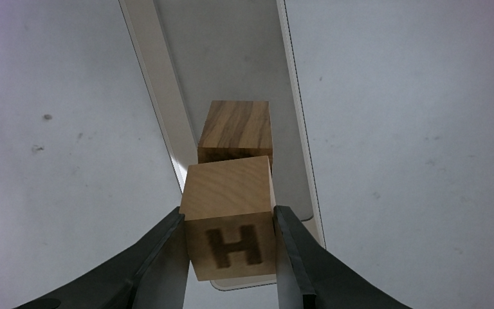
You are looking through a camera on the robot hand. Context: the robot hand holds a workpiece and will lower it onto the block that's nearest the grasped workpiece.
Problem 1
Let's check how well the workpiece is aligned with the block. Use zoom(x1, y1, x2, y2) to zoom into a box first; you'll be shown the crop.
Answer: zoom(130, 80, 320, 270)
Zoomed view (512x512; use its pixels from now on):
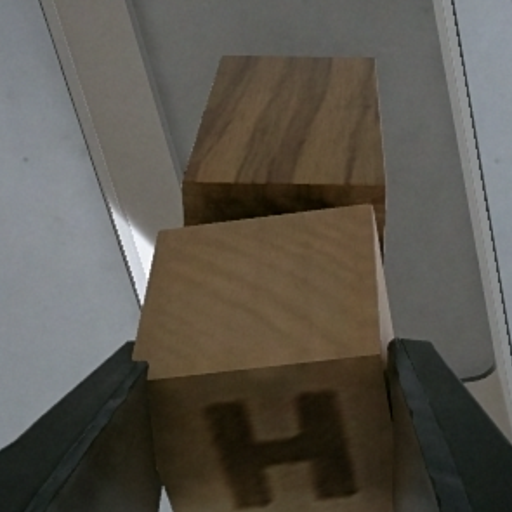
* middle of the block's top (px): [284, 273]
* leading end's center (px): [282, 298]
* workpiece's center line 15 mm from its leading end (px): [279, 372]
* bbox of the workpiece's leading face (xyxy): [156, 201, 398, 383]
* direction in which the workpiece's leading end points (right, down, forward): [0.01, -0.58, 0.82]
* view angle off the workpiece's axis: 40°
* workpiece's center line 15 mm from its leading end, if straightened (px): [277, 356]
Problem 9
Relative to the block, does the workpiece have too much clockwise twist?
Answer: No.
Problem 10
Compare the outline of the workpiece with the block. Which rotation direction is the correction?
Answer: Clockwise
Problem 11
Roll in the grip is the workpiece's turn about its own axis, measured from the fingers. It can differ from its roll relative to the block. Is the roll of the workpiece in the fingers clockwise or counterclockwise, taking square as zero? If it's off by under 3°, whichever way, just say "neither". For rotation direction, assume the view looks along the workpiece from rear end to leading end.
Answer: counterclockwise
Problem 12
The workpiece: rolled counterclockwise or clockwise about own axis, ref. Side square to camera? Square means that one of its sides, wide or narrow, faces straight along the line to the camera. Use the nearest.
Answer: counterclockwise
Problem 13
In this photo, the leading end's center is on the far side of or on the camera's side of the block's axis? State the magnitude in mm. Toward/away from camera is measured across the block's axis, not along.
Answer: 0.8 mm to the far side
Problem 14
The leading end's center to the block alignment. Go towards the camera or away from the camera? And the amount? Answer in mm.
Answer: 0.8 mm towards
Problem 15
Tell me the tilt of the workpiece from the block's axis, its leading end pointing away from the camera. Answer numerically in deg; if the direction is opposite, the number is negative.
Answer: -10
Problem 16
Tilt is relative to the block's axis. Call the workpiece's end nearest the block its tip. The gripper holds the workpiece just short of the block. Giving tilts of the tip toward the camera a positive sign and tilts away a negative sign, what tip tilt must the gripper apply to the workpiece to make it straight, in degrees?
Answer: -10°
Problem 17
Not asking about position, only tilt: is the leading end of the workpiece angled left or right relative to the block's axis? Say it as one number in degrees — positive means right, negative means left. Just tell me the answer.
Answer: -2
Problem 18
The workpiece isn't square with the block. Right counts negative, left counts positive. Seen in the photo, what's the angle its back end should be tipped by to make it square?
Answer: 2°
